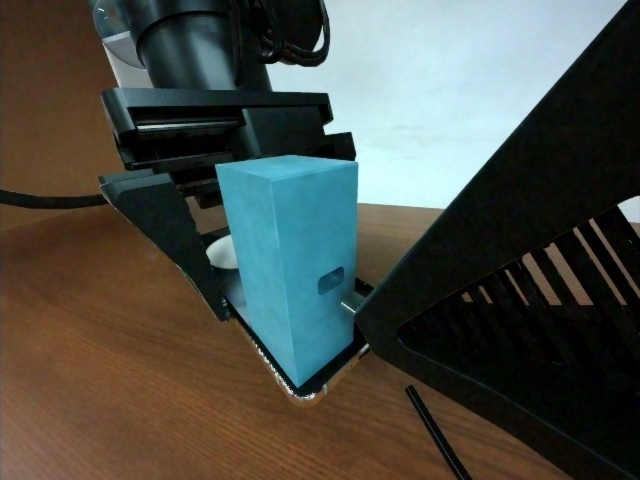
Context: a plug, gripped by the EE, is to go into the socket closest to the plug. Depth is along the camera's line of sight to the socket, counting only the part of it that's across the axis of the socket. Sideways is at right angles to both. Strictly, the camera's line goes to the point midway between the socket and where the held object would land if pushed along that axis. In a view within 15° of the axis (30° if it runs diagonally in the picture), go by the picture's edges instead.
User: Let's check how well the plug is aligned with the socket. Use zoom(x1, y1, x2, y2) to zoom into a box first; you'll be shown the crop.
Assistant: zoom(280, 250, 380, 350)
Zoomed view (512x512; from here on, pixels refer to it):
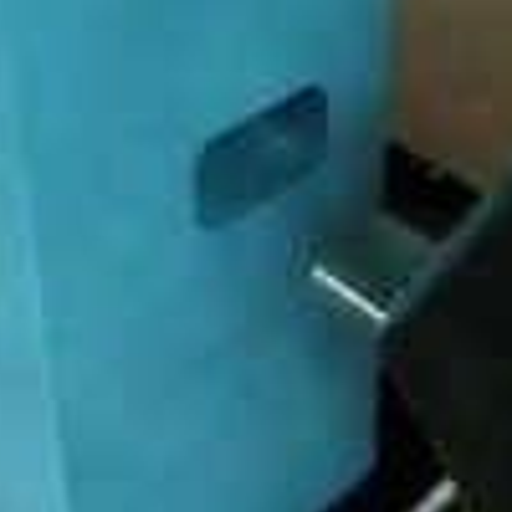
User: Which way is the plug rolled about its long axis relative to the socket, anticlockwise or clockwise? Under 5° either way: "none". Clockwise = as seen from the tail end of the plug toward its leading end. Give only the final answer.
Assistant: none
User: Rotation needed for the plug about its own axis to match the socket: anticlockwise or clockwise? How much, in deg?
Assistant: 0.9° clockwise
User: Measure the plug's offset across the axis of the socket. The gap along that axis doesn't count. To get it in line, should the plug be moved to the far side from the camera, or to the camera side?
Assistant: To the camera side, 5 mm.
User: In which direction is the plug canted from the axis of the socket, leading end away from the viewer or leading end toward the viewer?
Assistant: Toward
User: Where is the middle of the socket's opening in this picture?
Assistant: (263, 156)
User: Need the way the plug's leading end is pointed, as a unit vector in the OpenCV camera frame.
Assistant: [-0.73, -0.38, 0.56]
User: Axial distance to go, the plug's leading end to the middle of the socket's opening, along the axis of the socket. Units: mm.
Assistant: 6 mm
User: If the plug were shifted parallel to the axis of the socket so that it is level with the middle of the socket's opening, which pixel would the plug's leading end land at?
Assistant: (283, 207)
